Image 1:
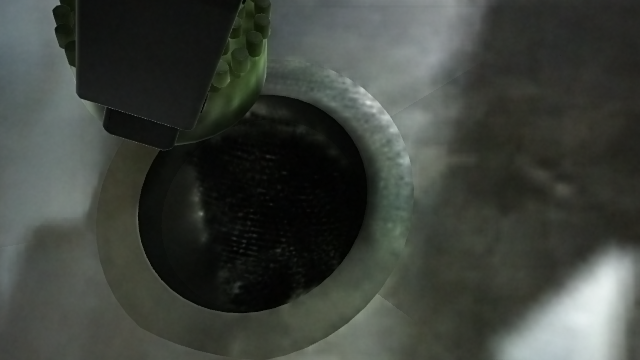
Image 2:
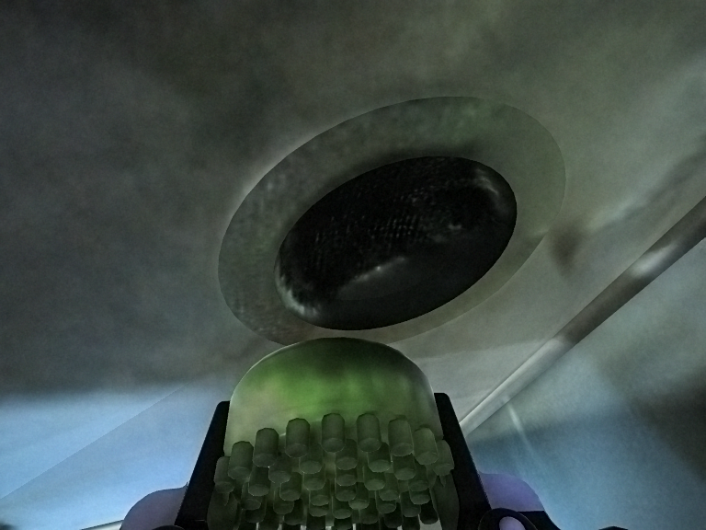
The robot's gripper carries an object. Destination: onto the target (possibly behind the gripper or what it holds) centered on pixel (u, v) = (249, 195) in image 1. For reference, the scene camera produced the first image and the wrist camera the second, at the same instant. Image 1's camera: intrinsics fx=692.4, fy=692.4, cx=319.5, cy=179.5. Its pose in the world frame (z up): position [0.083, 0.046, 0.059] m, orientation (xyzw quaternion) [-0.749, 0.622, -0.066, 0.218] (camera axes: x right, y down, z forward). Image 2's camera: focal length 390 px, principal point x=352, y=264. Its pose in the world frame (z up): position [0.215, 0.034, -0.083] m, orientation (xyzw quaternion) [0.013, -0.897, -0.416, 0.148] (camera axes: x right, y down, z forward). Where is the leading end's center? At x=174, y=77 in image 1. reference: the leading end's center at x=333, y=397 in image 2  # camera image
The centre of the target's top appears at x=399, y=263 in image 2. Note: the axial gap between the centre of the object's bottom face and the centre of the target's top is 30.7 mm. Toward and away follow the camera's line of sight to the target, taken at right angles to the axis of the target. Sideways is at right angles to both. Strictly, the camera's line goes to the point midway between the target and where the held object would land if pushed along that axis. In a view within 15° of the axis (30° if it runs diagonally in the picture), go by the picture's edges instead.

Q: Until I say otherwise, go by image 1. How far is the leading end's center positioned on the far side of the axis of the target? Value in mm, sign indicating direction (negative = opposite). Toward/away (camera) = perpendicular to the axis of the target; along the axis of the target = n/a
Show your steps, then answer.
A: Image 1: leading end at x=174, y=77, target at x=249, y=195
Image 2: leading end at x=333, y=397, target at x=399, y=263
Let g be the gap along the axis, d the offset away from image 1's camera, and s the offset to the right in image 1
s ≈ 1.2 mm
In image 1 it looks 47.6 mm out along the axis: 0.47 g + 0.88 d = 47.6
In image 2 it looks 30.9 mm out along the axis: 0.82 g + 0.17 d - 0.55 s = 30.9
Solving: g = 30.7 mm, d = 37.7 mm
=> +37.7
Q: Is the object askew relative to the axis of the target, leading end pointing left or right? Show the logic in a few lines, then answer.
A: Leading end at x=174, y=77
10 mm back along its center line: x=171, y=56
If it were straight, that would be at x=163, y=60
The difference has a component of 9.0 px right
At about 3.07 px/mm, that's 9.0 / 3.07 = 2.9 mm
Its rear end leans asin(2.9 / 10) = 17° that way, so its leading end points left
=> left
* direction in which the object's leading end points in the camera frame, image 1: [-0.08, 0.55, 0.83]
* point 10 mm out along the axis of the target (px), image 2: x=409, y=287
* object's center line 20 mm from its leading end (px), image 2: x=335, y=459
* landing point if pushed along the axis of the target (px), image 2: x=314, y=317
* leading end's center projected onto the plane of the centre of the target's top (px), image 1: x=203, y=121
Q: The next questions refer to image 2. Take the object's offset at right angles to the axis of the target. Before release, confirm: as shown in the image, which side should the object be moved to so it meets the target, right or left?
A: Right
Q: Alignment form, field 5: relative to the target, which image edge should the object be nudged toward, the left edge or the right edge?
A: Right edge
